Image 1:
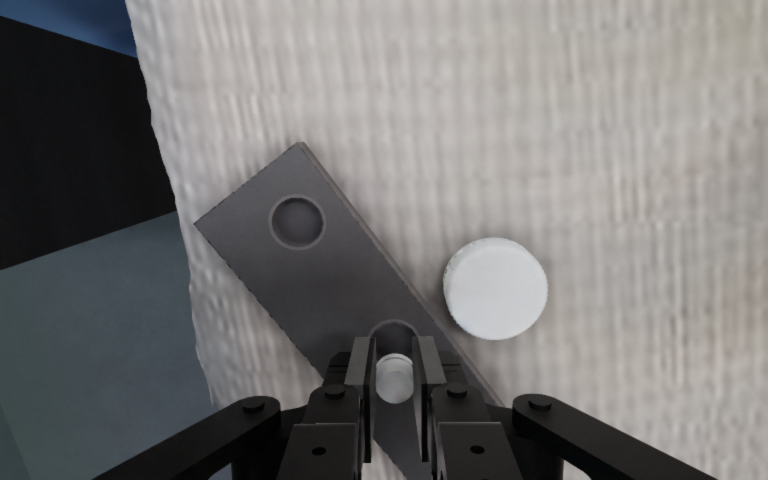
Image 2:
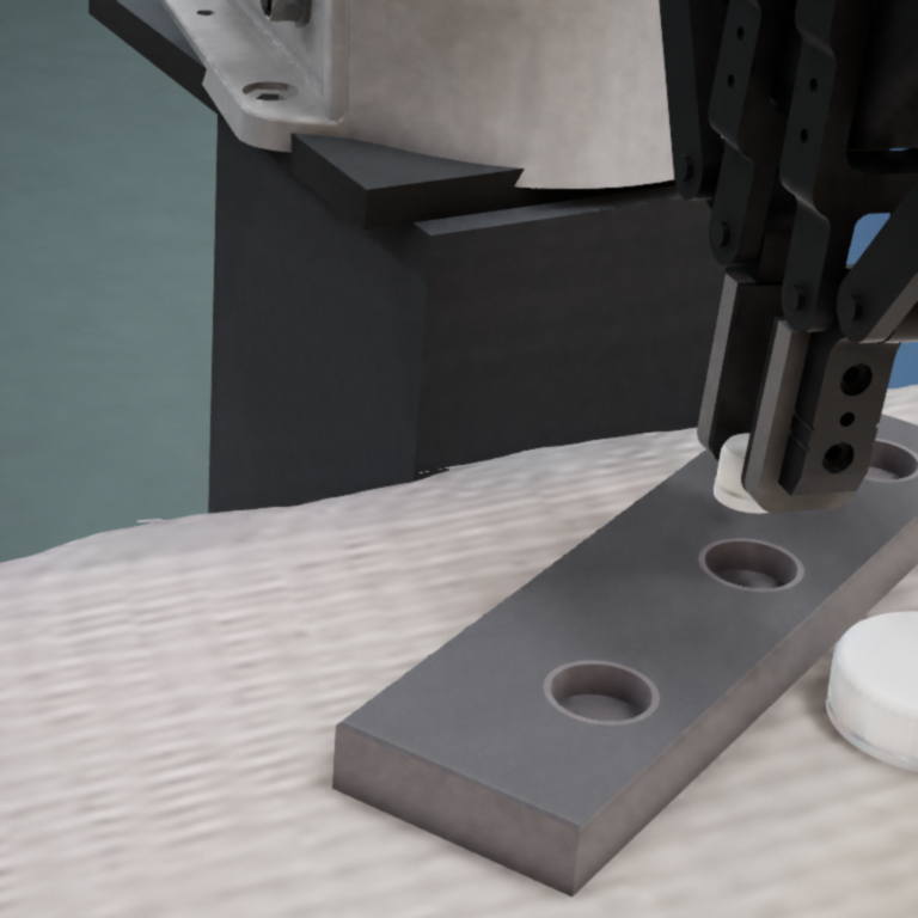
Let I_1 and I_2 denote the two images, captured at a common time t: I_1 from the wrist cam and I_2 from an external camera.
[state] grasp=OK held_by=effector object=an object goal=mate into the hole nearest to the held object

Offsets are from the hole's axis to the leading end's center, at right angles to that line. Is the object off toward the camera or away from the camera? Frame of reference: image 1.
away from the camera
